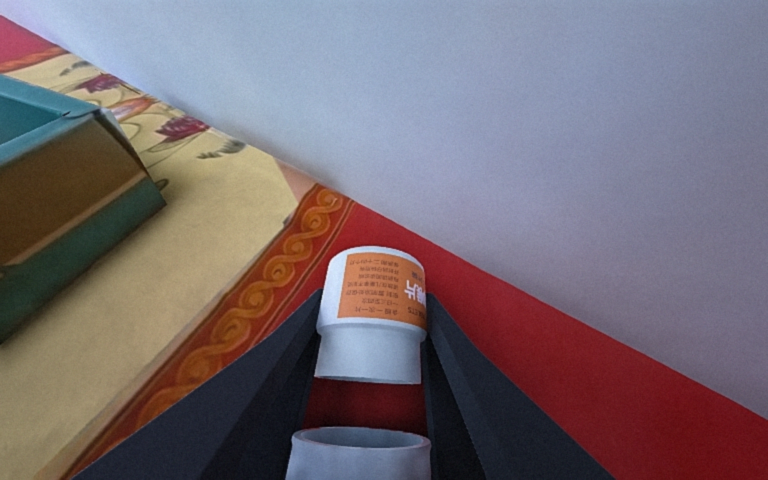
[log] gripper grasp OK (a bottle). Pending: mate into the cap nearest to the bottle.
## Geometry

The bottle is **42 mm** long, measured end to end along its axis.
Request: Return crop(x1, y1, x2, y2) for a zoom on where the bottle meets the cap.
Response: crop(210, 180, 510, 480)
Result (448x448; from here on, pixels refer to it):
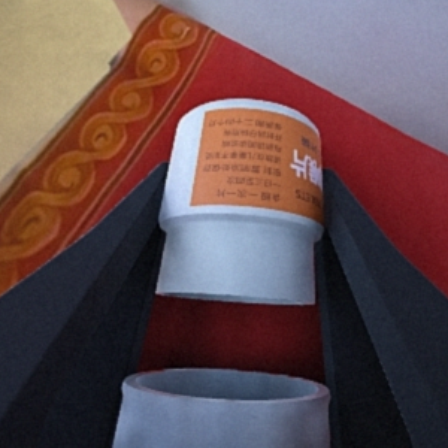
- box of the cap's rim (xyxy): [134, 369, 318, 400]
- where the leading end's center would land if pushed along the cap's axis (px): (229, 383)
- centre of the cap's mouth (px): (227, 381)
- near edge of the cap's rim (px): (226, 399)
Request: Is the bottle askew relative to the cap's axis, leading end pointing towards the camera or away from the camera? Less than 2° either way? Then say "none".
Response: none
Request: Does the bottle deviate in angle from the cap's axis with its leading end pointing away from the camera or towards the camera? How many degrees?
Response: 0°
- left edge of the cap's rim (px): (137, 377)
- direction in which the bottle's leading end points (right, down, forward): [-0.05, 0.84, -0.55]
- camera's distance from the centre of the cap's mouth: 9.6 cm
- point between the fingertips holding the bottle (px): (245, 181)
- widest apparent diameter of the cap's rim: 184 px
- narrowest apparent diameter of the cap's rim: 29 px
